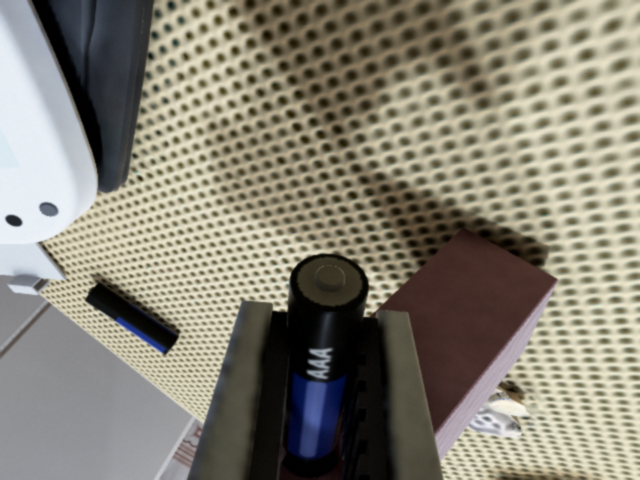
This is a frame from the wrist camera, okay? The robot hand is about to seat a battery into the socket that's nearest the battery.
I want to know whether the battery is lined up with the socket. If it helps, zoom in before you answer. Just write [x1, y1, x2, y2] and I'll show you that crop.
[200, 280, 400, 480]
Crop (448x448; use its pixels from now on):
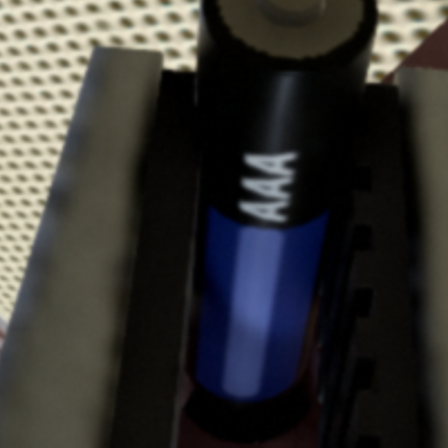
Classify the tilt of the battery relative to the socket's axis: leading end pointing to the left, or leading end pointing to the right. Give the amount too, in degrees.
left, 4°
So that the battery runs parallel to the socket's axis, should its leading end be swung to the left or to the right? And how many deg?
right, 4°
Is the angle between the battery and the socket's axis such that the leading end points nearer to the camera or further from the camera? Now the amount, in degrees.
nearer, 1°
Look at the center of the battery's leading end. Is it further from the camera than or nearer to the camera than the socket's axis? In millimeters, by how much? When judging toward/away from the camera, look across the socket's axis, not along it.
further, 0.1 mm
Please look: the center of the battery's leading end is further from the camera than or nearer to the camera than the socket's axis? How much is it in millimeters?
further, 0.1 mm
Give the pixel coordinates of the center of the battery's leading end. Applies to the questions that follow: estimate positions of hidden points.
[243, 350]
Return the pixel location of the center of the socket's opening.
[246, 368]
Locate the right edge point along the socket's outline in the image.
[321, 366]
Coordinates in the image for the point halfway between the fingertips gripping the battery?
[266, 194]
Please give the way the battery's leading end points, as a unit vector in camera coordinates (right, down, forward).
[-0.08, 0.72, 0.69]
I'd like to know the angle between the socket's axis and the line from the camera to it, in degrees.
24°
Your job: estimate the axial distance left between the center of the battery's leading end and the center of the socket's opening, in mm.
2.9 mm
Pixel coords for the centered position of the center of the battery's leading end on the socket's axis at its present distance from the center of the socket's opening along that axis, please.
[246, 352]
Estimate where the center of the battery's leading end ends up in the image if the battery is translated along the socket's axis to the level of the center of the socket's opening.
[244, 366]
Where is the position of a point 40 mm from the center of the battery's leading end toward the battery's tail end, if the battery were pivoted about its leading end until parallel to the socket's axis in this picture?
[239, 50]
